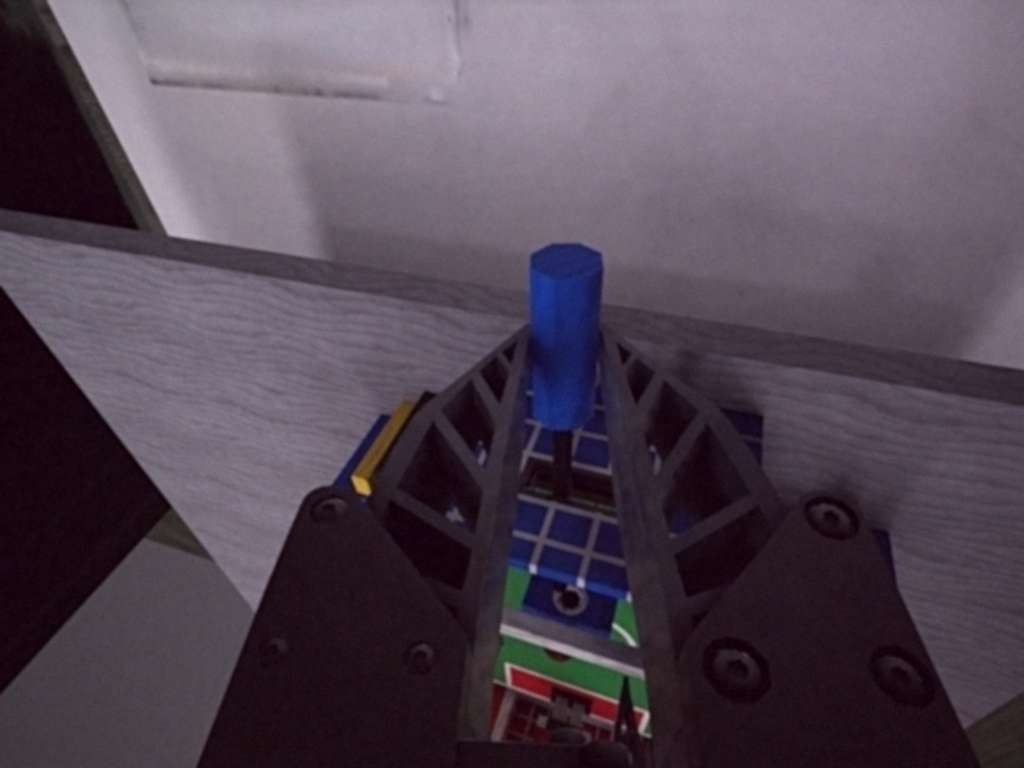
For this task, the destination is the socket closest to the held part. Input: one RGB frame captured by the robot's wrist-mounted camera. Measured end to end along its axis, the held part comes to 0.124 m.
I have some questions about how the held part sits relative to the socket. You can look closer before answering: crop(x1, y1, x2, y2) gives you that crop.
crop(510, 550, 610, 650)
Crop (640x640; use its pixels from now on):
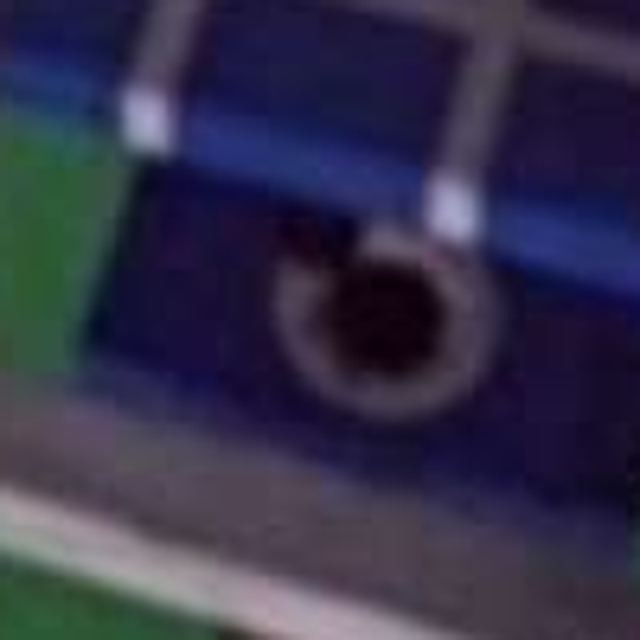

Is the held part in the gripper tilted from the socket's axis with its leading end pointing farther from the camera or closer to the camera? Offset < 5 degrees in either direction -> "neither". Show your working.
If it were straight, the held part would be seen about 27° from end-on
It's seen about 29° from end-on
Its tail end leans 29 - 27 = 2° farther from the camera, so its leading end points closer to the camera
Answer: neither

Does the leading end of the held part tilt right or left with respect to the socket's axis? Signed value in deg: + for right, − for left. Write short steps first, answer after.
Leading end at (318, 252)
10 mm back along its center line: (320, 151)
If it were straight, that would be at (323, 156)
The difference has a component of 2.6 px left
At about 19.81 px/mm, that's 2.6 / 19.81 = 0.1 mm
Its tail end leans asin(0.1 / 10) = 1° that way, so its leading end points right
Answer: 1

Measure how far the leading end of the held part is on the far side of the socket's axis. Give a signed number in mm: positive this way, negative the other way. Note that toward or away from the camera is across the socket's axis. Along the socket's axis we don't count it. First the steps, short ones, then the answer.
Leading end at (318, 252), socket at (387, 308)
Gap along the axis ≈ 9.3 mm
Pushed straight in, it lands at (315, 335)
Its miss has a component of 34.8 px closer to the camera
Scale that way ≈ 17.54 px/mm
Offset = 34.8 / 17.54 = 2.0 mm
Answer: -2.0

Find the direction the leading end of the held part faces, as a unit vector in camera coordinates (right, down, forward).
[0.05, 0.75, 0.66]

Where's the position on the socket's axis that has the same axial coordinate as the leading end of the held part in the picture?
(393, 224)
